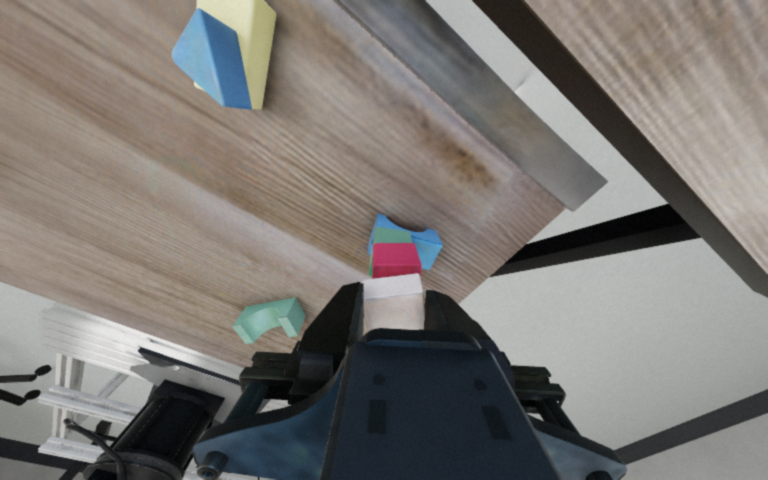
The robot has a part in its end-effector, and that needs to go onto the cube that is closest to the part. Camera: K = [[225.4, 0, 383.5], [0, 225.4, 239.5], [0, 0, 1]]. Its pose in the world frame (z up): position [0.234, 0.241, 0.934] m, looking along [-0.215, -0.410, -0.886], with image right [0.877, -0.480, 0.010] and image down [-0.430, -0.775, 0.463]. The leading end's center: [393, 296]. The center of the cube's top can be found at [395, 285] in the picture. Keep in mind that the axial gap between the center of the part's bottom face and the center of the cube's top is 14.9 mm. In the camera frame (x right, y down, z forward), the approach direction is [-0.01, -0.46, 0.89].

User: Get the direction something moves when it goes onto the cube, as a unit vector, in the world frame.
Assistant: [0.00, 0.00, -1.00]
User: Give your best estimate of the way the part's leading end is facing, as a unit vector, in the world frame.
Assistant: [0.03, 0.02, -1.00]
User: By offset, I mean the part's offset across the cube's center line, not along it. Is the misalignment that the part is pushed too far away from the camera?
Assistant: No
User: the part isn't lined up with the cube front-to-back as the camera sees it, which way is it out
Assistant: forward, toward the camera
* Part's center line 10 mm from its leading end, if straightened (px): [394, 309]
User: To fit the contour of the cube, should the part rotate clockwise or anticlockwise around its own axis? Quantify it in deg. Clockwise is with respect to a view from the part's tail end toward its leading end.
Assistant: 10.3° clockwise
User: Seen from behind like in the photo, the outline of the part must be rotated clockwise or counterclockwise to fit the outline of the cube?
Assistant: clockwise
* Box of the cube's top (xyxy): [372, 264, 422, 304]
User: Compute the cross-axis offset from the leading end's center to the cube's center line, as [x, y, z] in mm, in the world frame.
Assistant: [-0.2, -4.9, 0.0]
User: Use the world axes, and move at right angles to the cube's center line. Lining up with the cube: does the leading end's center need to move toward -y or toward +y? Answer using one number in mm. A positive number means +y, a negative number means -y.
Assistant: -4.9
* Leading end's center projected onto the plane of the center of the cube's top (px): [392, 279]
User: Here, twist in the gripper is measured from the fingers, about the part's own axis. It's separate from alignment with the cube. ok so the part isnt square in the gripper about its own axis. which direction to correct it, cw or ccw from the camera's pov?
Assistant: cw
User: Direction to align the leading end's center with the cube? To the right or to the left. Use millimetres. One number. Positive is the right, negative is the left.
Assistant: 1.8
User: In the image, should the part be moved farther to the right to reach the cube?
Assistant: Yes
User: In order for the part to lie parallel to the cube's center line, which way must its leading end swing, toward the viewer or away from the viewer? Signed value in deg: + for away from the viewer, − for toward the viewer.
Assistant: 1.7
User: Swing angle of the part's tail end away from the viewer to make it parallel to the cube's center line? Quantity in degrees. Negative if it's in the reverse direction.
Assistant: -1.7
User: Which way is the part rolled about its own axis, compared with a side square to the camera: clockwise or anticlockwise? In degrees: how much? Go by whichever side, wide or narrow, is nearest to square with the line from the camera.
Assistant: 5.6° anticlockwise
